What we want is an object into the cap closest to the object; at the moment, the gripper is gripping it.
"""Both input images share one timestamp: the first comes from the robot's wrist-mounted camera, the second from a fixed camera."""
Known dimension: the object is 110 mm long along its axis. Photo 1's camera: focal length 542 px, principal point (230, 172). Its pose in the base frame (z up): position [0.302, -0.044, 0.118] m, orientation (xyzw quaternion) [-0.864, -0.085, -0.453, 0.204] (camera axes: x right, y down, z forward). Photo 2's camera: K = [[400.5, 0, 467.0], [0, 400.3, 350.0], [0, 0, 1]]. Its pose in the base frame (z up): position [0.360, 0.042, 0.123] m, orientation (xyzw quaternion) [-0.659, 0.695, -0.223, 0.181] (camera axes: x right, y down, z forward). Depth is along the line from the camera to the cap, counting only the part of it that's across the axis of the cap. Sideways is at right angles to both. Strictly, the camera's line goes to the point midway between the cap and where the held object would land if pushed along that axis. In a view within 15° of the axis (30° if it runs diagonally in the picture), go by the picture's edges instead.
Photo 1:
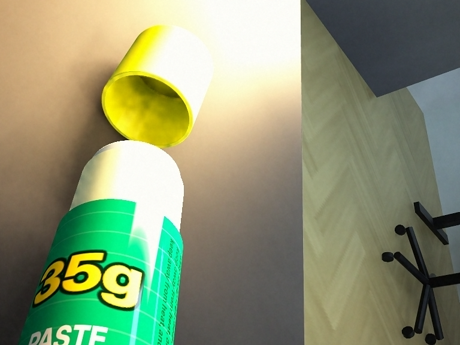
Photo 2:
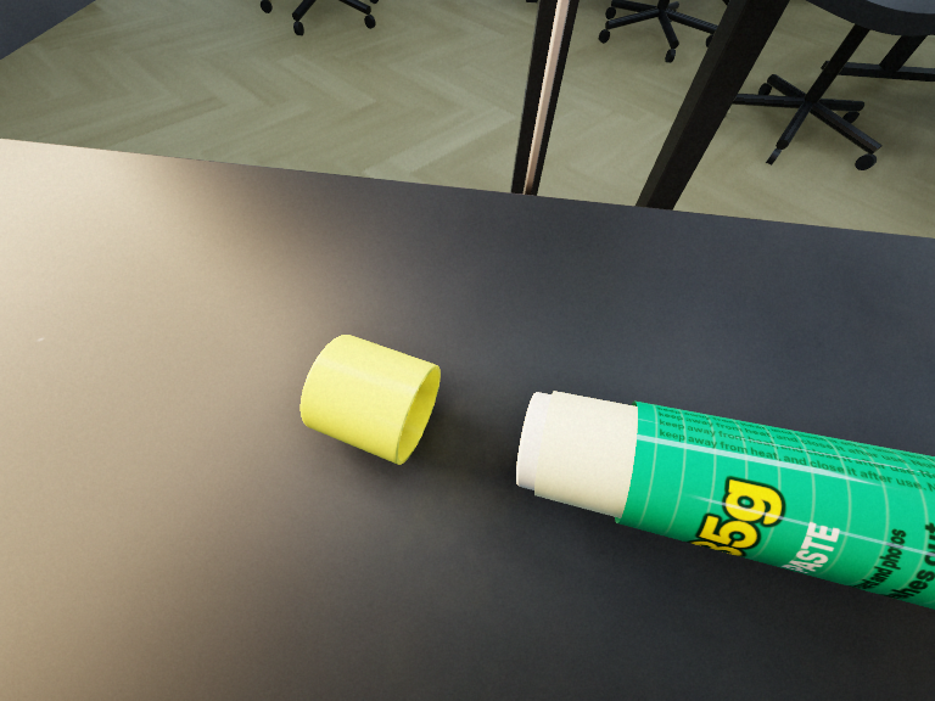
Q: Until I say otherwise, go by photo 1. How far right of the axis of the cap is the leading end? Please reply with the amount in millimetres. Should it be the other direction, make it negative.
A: 5.1

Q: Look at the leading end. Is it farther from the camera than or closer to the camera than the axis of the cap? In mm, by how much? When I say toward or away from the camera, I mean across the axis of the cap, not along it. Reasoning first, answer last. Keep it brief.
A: Photo 1: leading end at (135, 175), cap at (146, 112)
Photo 2: leading end at (526, 437), cap at (420, 414)
Let g be the gap along the axis, d the offset away from photo 1's camera, and s the offset to the right in photo 1
s ≈ 5.1 mm
In photo 1 it looks 16.5 mm out along the axis: 0.68 g + 0.73 d - 0.02 s = 16.5
In photo 2 it looks 28.3 mm out along the axis: 0.98 g + 0.21 d - 0.04 s = 28.3
Solving: g = 30.3 mm, d = -5.4 mm
So: 5.4 mm closer

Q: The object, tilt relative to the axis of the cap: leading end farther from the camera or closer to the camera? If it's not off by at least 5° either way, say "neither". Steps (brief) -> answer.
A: If it were straight, the object would be seen about 49° from end-on
It's seen about 42° from end-on
Its tail end leans 49 - 42 = 7° closer to the camera, so its leading end points farther from the camera
So: farther

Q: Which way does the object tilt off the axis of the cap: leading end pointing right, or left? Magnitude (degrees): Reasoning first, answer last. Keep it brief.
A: Leading end at (135, 175)
50 mm back along its center line: (99, 339)
If it were straight, that would be at (55, 341)
The difference has a component of 37.6 px right
At about 4.95 px/mm, that's 37.6 / 4.95 = 7.6 mm
Its tail end leans asin(7.6 / 50) = 9° that way, so its leading end points left
So: 9° left
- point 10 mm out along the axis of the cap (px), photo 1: (136, 132)
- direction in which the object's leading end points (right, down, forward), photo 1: [0.01, -0.66, 0.75]
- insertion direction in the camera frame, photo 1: [0.21, -0.68, 0.70]
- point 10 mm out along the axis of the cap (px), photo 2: (452, 426)
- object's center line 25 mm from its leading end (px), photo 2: (626, 460)
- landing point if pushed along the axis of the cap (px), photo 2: (421, 398)
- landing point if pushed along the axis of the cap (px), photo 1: (167, 108)

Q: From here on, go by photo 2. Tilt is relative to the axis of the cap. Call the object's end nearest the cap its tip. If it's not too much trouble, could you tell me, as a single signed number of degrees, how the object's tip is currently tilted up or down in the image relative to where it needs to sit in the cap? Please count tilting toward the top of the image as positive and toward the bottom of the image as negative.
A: -7°
